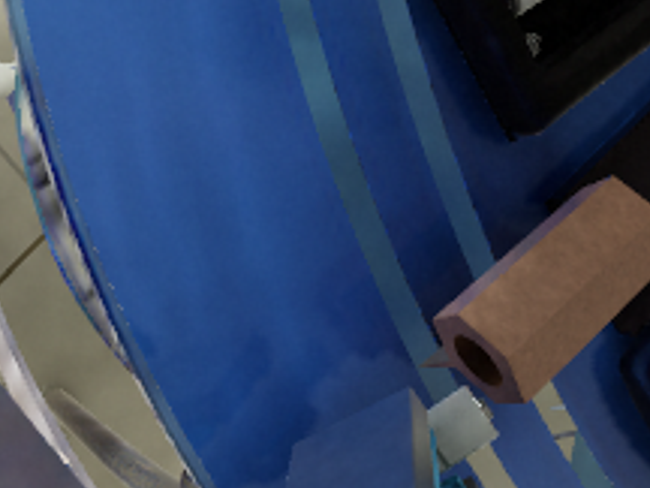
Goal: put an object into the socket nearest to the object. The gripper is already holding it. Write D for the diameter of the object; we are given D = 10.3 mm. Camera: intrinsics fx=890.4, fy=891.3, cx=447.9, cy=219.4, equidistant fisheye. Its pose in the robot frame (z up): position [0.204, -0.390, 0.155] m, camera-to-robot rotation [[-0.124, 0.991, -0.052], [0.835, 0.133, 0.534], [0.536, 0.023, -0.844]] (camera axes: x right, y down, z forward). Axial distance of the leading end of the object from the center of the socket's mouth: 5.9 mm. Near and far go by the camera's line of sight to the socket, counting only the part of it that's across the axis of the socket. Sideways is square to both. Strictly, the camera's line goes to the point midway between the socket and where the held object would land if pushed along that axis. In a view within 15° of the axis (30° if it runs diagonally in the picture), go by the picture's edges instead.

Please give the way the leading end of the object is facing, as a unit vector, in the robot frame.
[-0.65, 0.67, 0.36]

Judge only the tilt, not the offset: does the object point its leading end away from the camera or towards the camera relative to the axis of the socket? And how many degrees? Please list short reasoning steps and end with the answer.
If it were straight, the object would be seen about 71° from end-on
It's seen about 89° from end-on
Its rear end leans 89 - 71 = 18° away from the camera, so its leading end points towards the camera
=> 18 degrees towards

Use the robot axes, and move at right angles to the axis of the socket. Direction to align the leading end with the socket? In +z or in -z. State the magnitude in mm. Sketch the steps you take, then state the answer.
Move down in the image ≈ -6.9 mm, along [0.63, 0.58, 0.52]
Move away from the camera ≈ 4.4 mm, along [0.38, 0.35, -0.86]
z: -6.9 × 0.52 + 4.4 × -0.86 = -7.4 mm
=> 7.4 mm -z

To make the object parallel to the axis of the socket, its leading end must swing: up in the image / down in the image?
up

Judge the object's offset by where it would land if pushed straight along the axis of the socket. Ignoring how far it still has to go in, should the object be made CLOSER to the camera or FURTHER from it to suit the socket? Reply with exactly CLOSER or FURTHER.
FURTHER

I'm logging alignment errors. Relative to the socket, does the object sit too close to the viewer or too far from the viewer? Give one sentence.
It sits too close to the viewer.

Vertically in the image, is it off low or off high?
Low

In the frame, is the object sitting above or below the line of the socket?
Below

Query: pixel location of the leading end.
(487, 406)

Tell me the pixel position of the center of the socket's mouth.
(477, 361)

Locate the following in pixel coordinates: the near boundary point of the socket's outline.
(486, 352)

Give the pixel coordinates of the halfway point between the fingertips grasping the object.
(391, 476)

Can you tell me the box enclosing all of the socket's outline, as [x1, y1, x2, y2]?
[453, 335, 502, 387]

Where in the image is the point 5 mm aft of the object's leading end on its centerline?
(463, 423)

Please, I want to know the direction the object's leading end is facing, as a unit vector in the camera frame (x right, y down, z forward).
[0.83, -0.55, 0.09]

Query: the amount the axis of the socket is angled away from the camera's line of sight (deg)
69

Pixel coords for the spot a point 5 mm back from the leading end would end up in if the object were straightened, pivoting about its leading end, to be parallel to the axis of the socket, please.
(467, 425)

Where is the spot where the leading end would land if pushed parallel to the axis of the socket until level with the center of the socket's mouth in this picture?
(511, 384)
